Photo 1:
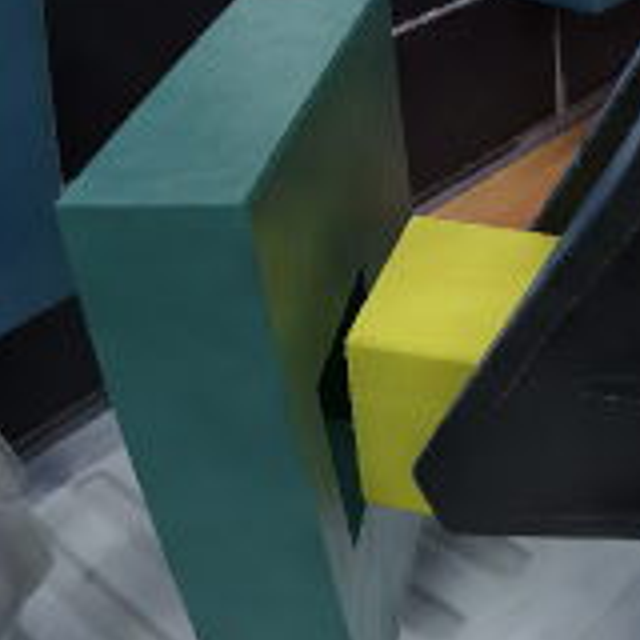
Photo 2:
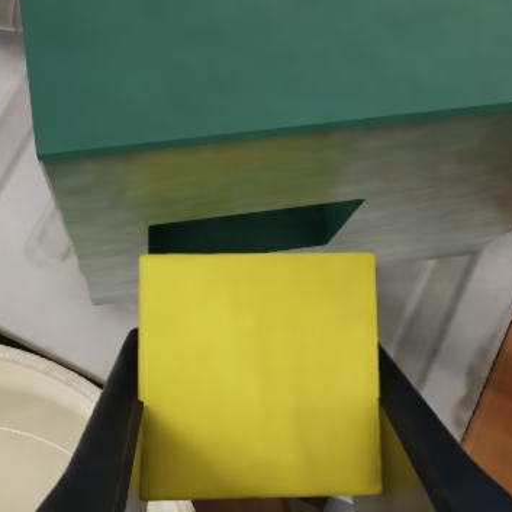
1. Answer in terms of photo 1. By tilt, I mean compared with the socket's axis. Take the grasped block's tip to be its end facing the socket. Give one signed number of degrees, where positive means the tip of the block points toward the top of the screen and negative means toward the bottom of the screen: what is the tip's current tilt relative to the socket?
8.7

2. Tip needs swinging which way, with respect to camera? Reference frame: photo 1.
Toward the camera.

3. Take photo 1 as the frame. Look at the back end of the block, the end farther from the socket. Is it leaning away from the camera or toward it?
Toward it

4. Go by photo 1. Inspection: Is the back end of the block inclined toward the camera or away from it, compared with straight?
The back end is inclined 2.6° toward the camera.

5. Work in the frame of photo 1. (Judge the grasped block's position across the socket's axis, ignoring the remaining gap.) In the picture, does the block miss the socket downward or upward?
It misses upward in the picture.

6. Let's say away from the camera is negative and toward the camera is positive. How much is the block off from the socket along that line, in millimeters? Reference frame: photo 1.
+7.4 mm
